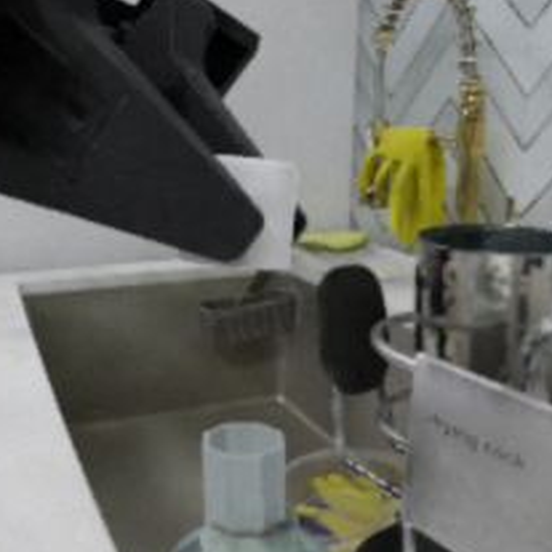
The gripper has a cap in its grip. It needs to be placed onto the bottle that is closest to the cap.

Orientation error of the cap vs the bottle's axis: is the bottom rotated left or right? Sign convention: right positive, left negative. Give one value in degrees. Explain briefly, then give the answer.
Bottom at x=233, y=263
20 mm back along its center line: x=243, y=166
If it were straight, that would be at x=235, y=166
The difference has a component of 8.3 px right
At about 4.94 px/mm, that's 8.3 / 4.94 = 1.7 mm
Its upper end leans asin(1.7 / 20) = 5° that way, so its bottom points left
=> -5
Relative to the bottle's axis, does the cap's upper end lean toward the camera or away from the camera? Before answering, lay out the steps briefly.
If it were straight, the cap would be seen about 79° from end-on
It's seen about 86° from end-on
Its upper end leans 86 - 79 = 7° away from the camera, so its bottom points toward the camera
=> Away
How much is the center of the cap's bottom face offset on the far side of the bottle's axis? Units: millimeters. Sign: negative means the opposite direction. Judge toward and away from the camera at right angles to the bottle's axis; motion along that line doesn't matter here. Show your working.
Bottom at x=233, y=263, bottle at x=243, y=439
Gap along the axis ≈ 34.4 mm
Pushed straight on, it lands at x=234, y=418
Its miss has a component of 20.8 px away from the camera
Scale that way ≈ 1.95 px/mm
Offset = 20.8 / 1.95 = 10.7 mm
=> 10.7
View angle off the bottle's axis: 65°
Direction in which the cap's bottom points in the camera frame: [-0.11, 0.98, 0.14]
